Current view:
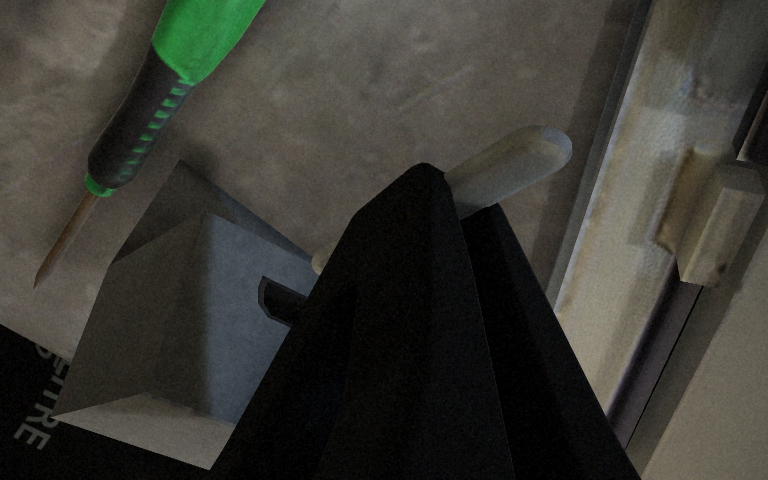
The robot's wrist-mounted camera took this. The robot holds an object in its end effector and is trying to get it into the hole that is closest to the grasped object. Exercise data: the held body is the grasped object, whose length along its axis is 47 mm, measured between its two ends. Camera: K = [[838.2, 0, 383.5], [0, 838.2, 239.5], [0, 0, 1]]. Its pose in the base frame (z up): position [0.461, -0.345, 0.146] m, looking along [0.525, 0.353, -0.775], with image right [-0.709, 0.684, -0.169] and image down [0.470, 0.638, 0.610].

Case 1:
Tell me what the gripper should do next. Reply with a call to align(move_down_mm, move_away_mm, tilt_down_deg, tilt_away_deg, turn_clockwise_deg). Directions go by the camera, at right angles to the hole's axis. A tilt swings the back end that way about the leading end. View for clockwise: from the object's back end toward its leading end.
align(2.6, -0.1, 5, 4, 0)
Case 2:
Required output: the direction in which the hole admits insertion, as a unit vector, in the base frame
[0.94, 0.00, -0.33]
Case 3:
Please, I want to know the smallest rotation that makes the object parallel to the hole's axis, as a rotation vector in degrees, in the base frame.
[-2, -1, -6]
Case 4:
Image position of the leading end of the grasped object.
(322, 274)
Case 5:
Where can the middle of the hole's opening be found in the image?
(288, 306)
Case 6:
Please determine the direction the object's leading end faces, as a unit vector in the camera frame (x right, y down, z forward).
[-0.53, 0.30, 0.79]
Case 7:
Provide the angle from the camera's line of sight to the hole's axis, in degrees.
34 degrees
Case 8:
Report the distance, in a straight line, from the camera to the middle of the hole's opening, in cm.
12.4 cm
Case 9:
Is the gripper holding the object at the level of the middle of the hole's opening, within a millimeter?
No
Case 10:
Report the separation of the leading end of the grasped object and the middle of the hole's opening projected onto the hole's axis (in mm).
10.6 mm
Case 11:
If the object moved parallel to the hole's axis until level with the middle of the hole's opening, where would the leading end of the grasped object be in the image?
(282, 289)
